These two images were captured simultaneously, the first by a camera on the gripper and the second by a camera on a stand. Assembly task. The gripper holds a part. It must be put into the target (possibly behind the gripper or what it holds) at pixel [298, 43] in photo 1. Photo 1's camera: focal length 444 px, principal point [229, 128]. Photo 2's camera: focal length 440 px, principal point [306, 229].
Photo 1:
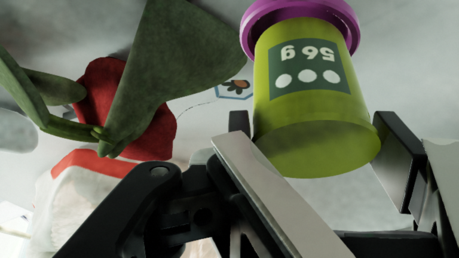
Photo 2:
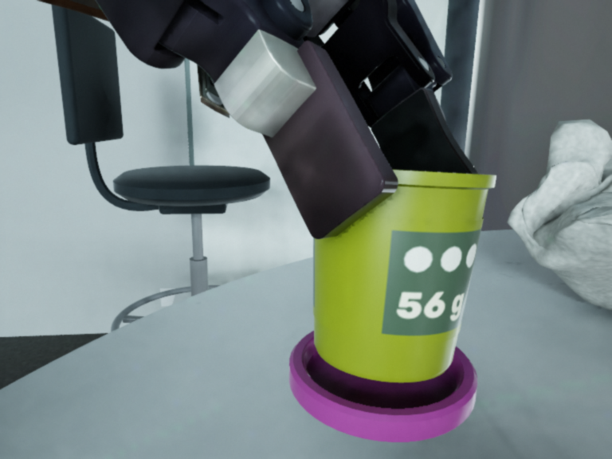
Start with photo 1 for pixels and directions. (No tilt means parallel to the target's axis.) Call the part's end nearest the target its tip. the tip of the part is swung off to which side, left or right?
left
